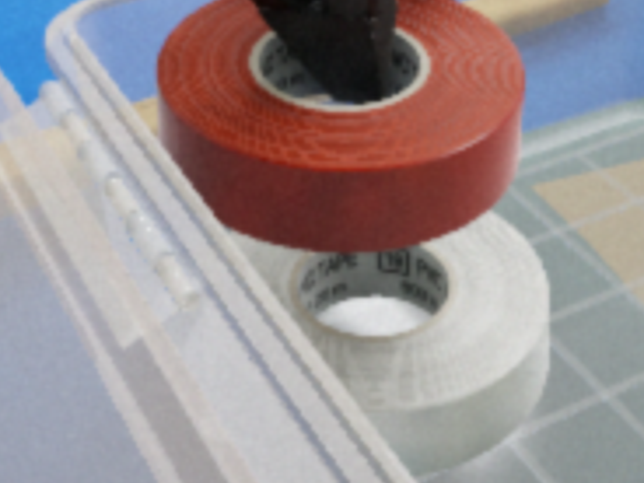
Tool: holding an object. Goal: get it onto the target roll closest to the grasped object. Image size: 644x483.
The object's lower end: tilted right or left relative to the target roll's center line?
left

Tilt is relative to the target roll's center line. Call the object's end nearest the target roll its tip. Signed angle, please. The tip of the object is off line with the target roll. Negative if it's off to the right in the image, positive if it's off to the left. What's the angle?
3°

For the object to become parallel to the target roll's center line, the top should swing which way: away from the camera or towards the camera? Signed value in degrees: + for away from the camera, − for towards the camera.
1

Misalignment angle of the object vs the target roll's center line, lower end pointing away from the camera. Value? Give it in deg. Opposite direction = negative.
1

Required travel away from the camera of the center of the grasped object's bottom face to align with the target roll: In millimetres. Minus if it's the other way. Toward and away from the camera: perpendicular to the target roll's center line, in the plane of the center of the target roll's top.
-0.7

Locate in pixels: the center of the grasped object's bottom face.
(338, 137)

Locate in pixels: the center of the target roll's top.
(373, 282)

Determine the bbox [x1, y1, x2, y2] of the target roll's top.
[199, 180, 549, 412]

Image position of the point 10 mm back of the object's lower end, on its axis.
(338, 95)

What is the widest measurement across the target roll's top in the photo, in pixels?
350

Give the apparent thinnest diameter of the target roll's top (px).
232

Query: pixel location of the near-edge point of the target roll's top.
(380, 413)

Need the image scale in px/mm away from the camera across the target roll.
3.1

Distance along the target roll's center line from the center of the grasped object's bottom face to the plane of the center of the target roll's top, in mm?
35.5 mm

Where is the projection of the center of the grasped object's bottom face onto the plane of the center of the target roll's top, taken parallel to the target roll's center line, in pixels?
(344, 281)

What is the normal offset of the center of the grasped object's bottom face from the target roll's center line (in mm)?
6.1
